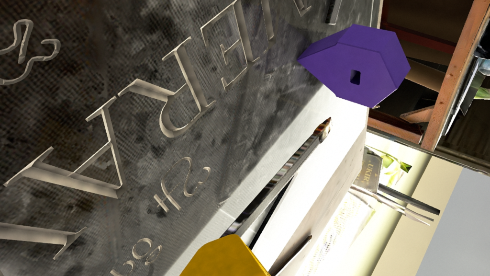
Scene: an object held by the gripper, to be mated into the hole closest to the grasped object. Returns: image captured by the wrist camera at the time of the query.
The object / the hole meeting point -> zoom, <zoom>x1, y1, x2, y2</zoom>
<zoom>260, 20, 420, 180</zoom>
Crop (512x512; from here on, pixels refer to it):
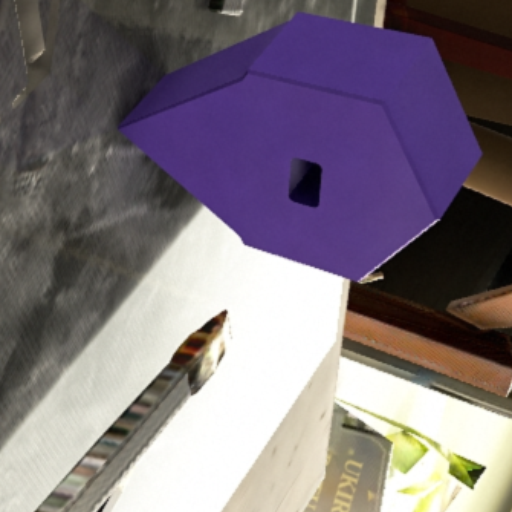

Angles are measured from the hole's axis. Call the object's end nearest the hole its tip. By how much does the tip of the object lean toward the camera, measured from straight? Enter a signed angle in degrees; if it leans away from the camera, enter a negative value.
7°

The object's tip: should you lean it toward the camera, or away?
away

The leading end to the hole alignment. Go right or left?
Left

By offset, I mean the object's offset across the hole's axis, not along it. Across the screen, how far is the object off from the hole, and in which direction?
3.4 mm to the right

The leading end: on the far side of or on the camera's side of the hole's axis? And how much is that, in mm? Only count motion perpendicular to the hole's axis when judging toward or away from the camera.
Camera's side, 3.1 mm

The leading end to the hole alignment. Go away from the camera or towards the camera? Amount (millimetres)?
Away, 3.1 mm

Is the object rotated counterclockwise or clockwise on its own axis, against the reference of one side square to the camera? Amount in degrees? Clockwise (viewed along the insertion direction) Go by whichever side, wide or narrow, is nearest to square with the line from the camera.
Counterclockwise, 29°

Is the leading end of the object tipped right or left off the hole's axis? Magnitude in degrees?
Right, 4°

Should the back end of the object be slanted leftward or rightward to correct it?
It should be slanted rightward.

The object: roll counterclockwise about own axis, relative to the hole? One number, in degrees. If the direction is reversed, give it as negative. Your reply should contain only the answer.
3

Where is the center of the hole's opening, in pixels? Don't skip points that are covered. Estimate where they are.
(304, 183)

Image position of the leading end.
(228, 324)

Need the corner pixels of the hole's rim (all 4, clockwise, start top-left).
(290, 156), (322, 165), (318, 209), (288, 200)

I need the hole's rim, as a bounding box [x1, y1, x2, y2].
[288, 156, 322, 209]

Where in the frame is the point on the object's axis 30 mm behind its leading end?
(94, 478)

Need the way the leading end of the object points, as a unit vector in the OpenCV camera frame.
[0.66, -0.69, 0.29]

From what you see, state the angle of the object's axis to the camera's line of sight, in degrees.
61°

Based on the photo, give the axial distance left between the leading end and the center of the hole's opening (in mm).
32.6 mm

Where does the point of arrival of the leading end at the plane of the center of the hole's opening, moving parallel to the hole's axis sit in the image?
(332, 183)
